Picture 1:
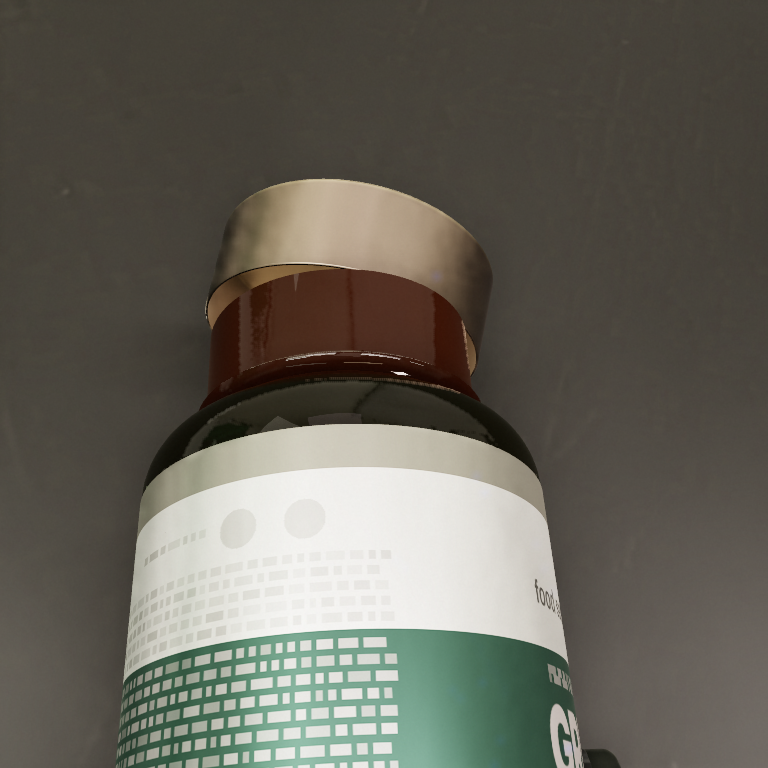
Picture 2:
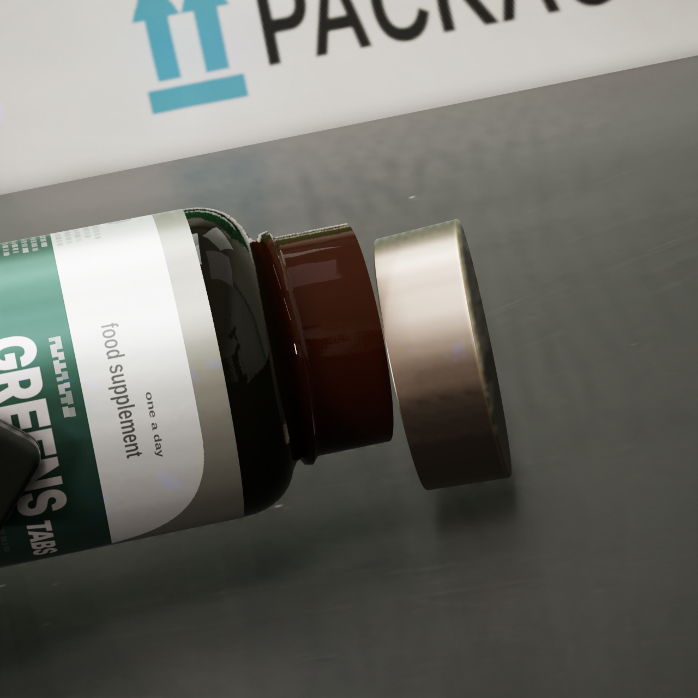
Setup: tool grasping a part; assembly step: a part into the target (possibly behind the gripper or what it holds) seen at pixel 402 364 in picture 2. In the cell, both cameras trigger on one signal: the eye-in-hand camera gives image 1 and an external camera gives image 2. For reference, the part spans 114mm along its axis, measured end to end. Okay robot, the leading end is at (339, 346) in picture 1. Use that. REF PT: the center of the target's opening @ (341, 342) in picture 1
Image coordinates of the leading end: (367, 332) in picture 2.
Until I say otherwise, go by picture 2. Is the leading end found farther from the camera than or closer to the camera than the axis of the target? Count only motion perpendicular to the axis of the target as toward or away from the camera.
closer
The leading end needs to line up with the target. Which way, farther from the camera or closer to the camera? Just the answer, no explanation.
farther
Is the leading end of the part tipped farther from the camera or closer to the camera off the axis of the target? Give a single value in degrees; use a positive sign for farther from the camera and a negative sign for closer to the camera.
13.1
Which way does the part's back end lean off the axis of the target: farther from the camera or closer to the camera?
closer
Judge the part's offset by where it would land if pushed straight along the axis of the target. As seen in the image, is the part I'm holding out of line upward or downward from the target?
upward
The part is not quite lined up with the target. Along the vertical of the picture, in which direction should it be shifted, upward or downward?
Downward
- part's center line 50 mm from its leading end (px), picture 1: (346, 625)
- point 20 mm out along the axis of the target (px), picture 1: (320, 438)
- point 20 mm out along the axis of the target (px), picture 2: (307, 383)
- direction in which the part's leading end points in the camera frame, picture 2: [0.97, -0.19, 0.12]
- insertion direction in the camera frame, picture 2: [0.97, -0.20, -0.11]
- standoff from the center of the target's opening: 5.5 mm
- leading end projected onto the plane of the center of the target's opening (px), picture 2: (393, 327)
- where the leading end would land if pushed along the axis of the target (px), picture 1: (345, 320)
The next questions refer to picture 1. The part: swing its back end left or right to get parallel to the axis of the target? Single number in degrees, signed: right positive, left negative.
-11.8
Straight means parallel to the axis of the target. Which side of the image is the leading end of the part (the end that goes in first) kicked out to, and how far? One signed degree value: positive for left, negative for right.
11.8°
